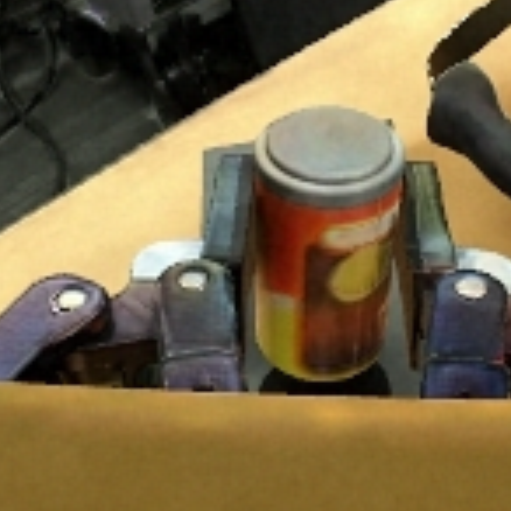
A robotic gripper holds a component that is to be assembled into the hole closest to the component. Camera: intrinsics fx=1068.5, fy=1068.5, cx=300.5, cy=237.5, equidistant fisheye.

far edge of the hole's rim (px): [312, 346]
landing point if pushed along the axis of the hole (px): [323, 348]
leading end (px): [321, 336]
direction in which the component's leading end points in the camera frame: [-0.02, 0.75, 0.66]
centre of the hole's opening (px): [323, 395]
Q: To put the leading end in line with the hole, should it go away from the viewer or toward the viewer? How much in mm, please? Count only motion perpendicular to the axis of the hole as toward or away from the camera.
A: toward, 12.9 mm
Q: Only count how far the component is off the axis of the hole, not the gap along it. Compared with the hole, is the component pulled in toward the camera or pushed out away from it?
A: Pushed out
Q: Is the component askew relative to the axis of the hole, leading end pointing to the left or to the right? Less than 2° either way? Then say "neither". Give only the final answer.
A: left
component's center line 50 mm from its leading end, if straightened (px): [282, 148]
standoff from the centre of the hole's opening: 3.7 mm
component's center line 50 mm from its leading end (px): [330, 142]
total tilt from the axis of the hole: 10°
